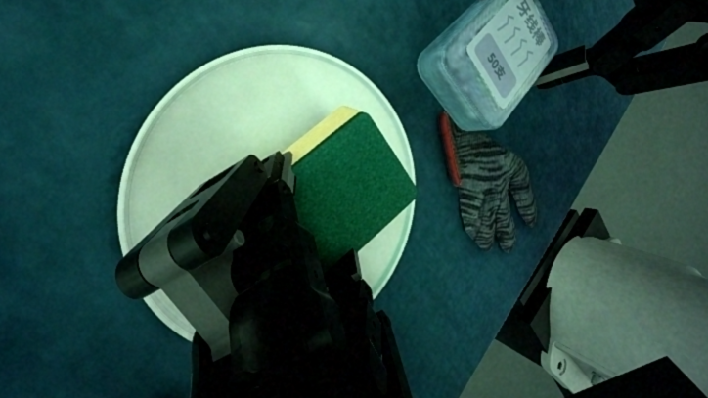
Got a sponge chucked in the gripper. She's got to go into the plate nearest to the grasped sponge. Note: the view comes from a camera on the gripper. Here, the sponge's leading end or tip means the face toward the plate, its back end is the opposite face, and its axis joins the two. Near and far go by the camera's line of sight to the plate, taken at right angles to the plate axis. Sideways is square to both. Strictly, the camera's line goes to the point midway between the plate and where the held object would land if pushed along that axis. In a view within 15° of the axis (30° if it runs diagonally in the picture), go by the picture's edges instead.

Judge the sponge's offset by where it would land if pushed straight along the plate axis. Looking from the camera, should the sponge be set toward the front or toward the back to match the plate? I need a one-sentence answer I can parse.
It should be set toward the back.
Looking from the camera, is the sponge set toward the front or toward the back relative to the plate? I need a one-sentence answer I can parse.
It is set toward the front.
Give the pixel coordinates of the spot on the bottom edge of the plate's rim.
(236, 351)
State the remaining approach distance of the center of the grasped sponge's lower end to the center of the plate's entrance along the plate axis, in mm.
18.1 mm
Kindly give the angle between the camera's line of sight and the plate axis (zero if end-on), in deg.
22 degrees
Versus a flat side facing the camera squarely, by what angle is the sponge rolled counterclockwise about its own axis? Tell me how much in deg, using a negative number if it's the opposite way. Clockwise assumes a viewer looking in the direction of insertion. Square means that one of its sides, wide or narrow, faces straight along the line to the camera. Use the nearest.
-2
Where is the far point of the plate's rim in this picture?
(405, 236)
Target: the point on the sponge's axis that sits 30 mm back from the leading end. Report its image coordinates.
(323, 215)
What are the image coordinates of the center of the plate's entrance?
(297, 195)
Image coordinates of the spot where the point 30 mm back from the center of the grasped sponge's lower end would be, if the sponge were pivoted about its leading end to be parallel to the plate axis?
(327, 203)
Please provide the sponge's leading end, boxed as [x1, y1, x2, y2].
[197, 102, 393, 288]
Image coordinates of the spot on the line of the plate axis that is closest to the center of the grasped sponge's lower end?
(307, 199)
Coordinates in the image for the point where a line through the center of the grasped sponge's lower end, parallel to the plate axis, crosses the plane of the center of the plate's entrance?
(296, 192)
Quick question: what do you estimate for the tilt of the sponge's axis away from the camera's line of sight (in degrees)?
27 degrees
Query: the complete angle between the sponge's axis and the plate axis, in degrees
13 degrees
